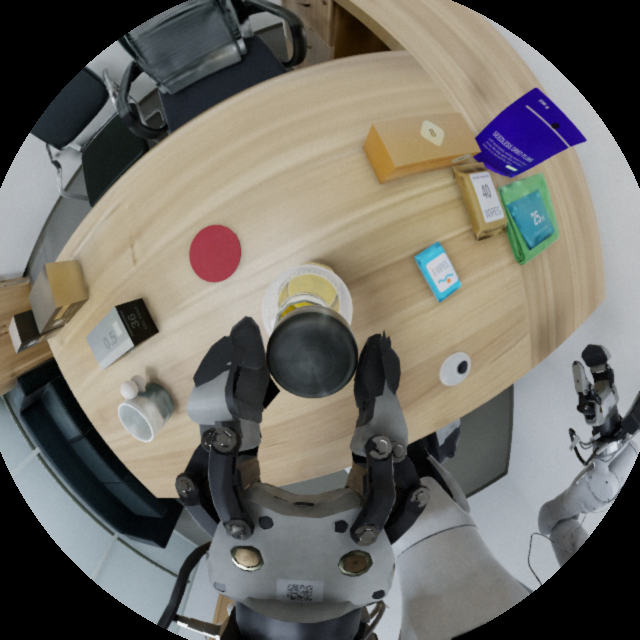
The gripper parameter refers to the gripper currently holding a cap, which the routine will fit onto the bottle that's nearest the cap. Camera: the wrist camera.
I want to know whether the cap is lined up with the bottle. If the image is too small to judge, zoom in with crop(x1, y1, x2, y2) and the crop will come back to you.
crop(230, 260, 380, 410)
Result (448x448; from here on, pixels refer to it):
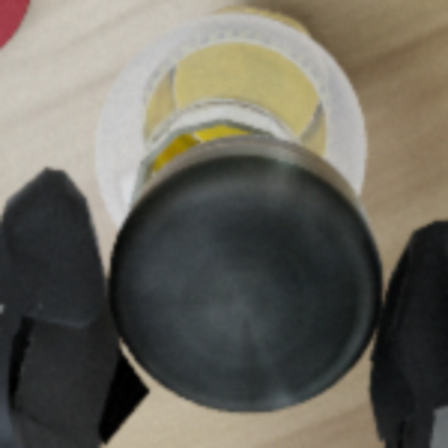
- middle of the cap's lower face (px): [248, 255]
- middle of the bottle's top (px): [221, 210]
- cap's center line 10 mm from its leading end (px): [246, 278]
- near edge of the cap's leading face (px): [265, 134]
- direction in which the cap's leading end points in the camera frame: [0.01, -0.26, 0.97]
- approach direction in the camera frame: [0.00, -0.25, 0.97]
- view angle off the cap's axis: 21.2°
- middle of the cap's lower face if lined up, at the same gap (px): [214, 242]

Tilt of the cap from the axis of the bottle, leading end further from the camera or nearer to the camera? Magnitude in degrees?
0.6° nearer
